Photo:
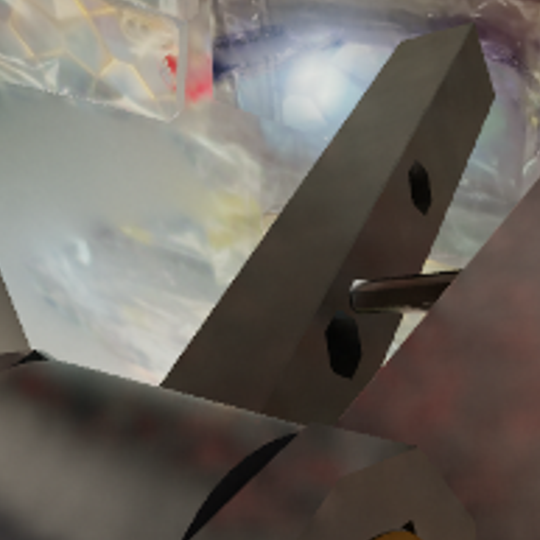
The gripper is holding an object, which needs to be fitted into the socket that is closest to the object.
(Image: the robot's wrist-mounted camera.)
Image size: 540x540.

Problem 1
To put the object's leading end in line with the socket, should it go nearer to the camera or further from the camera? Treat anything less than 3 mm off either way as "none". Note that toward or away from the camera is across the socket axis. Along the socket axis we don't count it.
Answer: none
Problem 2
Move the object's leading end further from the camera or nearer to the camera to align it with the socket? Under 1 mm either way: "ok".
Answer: nearer
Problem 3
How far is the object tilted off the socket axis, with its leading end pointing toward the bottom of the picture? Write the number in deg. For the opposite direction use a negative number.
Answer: -1
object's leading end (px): (357, 297)
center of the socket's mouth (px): (344, 344)
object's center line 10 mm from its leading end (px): (412, 294)
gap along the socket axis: 1.5 mm
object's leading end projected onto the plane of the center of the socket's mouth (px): (348, 297)
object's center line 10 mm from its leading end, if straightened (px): (415, 293)
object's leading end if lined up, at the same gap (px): (353, 344)
